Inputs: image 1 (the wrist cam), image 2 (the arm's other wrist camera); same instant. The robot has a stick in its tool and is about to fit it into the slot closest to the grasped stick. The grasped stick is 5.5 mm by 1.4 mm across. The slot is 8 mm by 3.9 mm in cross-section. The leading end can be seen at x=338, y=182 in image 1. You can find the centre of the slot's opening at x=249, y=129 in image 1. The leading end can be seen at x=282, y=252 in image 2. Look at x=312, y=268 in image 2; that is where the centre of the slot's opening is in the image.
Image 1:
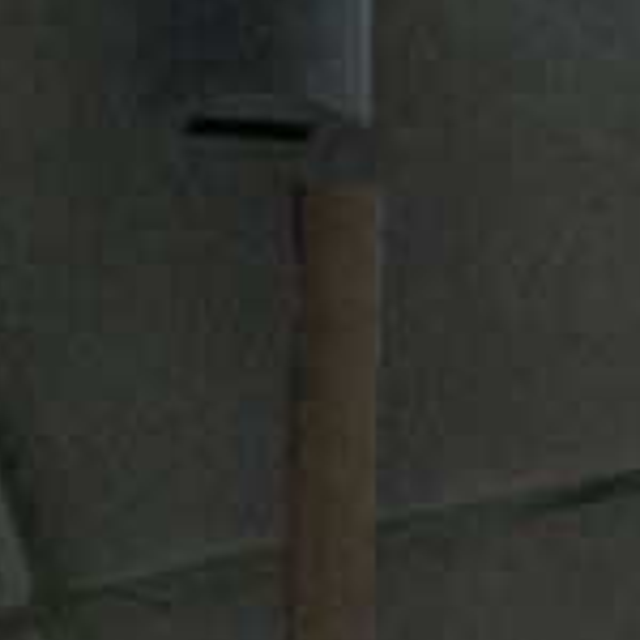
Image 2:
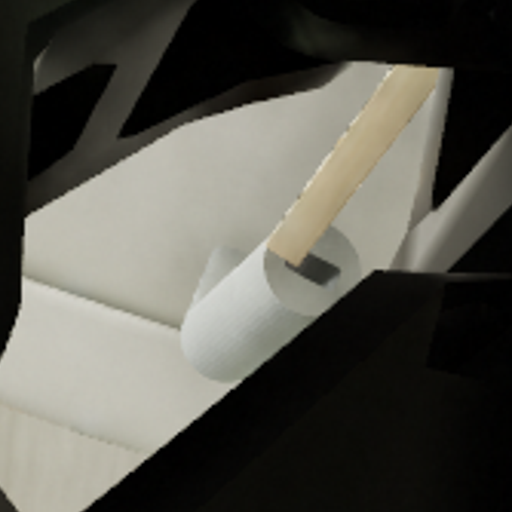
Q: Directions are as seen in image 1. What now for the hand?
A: Swing the stick's tail end 12° nearer to the camera, pivoting on its leading end. Twist it 6° anticlockwise, as seen from its tail end. Move the stick 5.6 mm to the left. Then slide it straight in.
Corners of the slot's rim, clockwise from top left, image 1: x=190, y=116, x=317, y=124, x=306, y=141, x=182, y=134
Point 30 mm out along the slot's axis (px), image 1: x=238, y=581
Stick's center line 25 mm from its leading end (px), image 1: x=328, y=563
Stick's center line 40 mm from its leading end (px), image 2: x=393, y=105
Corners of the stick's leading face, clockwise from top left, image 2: x=268, y=238, x=301, y=260, x=297, y=267, x=263, y=245
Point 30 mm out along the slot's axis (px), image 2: x=385, y=208
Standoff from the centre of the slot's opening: 3.8 mm
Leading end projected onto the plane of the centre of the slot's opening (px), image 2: x=274, y=259
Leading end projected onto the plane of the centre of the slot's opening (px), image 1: x=339, y=127
